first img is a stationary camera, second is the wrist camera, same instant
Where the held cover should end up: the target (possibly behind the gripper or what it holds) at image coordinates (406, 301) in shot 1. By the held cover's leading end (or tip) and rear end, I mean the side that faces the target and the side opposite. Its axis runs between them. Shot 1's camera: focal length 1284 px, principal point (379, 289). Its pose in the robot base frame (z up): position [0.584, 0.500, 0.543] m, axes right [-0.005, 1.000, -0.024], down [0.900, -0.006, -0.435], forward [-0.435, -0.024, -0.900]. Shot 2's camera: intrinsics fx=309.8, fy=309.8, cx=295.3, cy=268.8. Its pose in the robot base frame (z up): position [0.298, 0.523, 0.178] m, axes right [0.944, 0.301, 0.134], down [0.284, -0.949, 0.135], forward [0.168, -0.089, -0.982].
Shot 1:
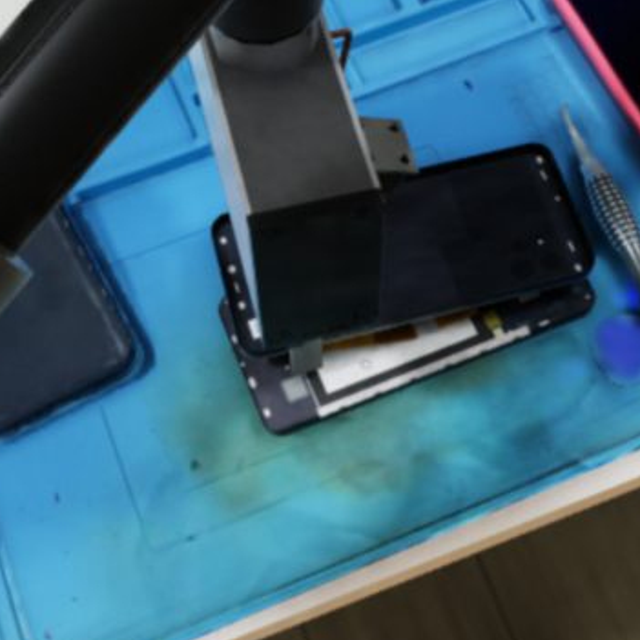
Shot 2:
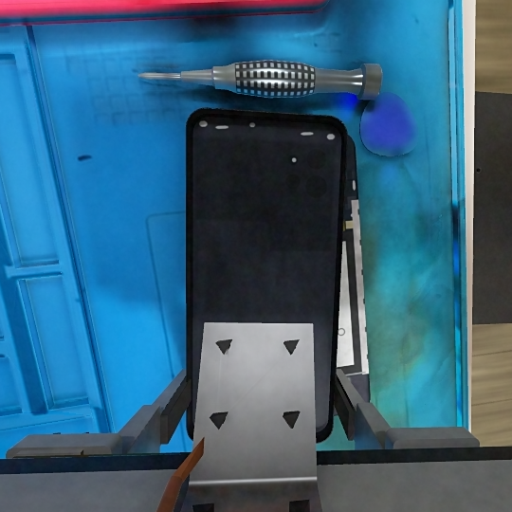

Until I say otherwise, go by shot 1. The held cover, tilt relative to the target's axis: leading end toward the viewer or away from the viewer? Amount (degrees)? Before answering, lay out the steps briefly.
Leading end at (401, 253)
10 mm back along its center line: (401, 241)
If it were straight, that would be at (401, 243)
The difference has a component of 1.4 px away from the viewer
At about 1.95 px/mm, that's 1.4 / 1.95 = 0.7 mm
Its rear end leans asin(0.7 / 10) = 4° that way, so its leading end points toward the viewer
Answer: toward, 4°
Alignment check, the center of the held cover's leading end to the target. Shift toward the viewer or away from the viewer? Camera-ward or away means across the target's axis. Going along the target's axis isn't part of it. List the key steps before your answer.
Shot 1: leading end at (401, 253), target at (406, 301)
Shot 2: leading end at (265, 284), target at (300, 287)
Let g be the gap along the axis, d the offset away from shot 1's camera, and s the offset to the right in shot 1
s ≈ -2.1 mm
In shot 1 it looks 22.4 mm out along the axis: 0.43 g + 0.9 d = 22.4
In shot 2 it looks -12.3 mm out along the axis: 0.24 g - 0.79 d - 0.57 s = -12.3
Solving: g = 10.0 mm, d = 20.1 mm
Answer: toward
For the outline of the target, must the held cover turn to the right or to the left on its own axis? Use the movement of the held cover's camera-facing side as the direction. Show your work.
Across its leading end, its midline runs from (231, 293) to (566, 213)
Matched to the target, that would run from (237, 312) to (557, 196)
So it's rolled about 7° to the left
Answer: right
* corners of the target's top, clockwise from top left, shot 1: (212, 298), (532, 176), (603, 305), (268, 439)
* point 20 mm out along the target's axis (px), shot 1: (406, 282)
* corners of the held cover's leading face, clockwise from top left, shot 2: (195, 119), (340, 127), (325, 429), (195, 430)
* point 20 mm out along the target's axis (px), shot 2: (306, 295)
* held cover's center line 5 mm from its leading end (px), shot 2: (264, 286)
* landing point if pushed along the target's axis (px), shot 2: (264, 281)
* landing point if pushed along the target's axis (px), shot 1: (401, 262)
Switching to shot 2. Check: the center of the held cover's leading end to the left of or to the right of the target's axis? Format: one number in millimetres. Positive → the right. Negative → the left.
-19.9
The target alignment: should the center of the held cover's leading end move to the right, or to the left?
right
